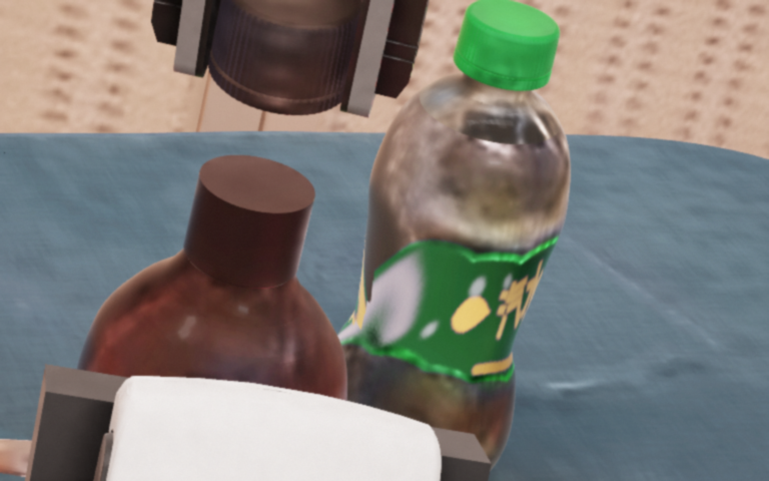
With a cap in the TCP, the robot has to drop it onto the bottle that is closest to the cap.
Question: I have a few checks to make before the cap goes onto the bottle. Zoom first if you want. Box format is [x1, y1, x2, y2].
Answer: [30, 0, 440, 410]
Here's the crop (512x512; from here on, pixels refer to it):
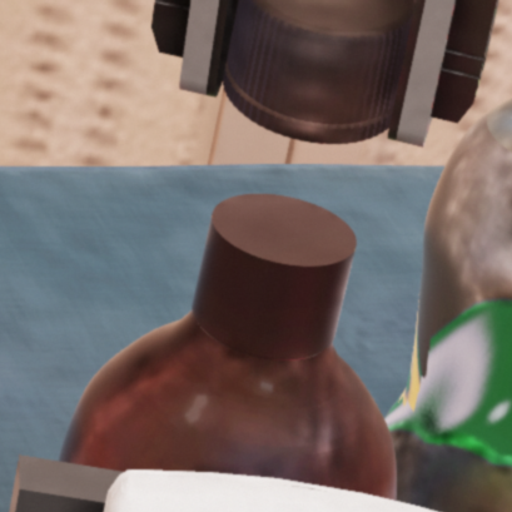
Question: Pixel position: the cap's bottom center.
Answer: (310, 96)
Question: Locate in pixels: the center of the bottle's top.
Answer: (284, 228)
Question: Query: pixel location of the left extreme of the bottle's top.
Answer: (211, 212)
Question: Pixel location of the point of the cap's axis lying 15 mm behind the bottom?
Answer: (324, 26)
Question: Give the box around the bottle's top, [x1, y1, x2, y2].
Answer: [211, 193, 356, 264]
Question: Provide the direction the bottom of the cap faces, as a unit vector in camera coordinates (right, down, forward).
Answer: [-0.18, 0.81, 0.55]
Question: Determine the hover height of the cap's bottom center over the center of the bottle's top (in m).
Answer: 0.0308
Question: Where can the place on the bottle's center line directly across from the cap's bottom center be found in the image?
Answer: (316, 82)
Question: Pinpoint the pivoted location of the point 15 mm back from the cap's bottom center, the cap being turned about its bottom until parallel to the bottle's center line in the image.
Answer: (327, 22)
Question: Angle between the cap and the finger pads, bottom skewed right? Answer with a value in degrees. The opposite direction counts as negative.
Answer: 0
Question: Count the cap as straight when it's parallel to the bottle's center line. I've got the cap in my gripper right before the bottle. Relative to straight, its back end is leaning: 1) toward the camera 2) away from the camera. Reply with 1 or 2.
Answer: 1
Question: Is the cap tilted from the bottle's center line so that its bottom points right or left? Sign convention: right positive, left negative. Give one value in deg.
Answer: 1
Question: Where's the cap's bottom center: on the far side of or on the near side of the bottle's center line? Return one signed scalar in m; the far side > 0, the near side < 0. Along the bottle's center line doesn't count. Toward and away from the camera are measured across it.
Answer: -0.0070
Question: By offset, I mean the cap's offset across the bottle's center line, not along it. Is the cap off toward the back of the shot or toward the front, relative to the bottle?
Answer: Toward the front
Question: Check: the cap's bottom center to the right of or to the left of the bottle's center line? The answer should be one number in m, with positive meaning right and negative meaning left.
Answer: -0.0005
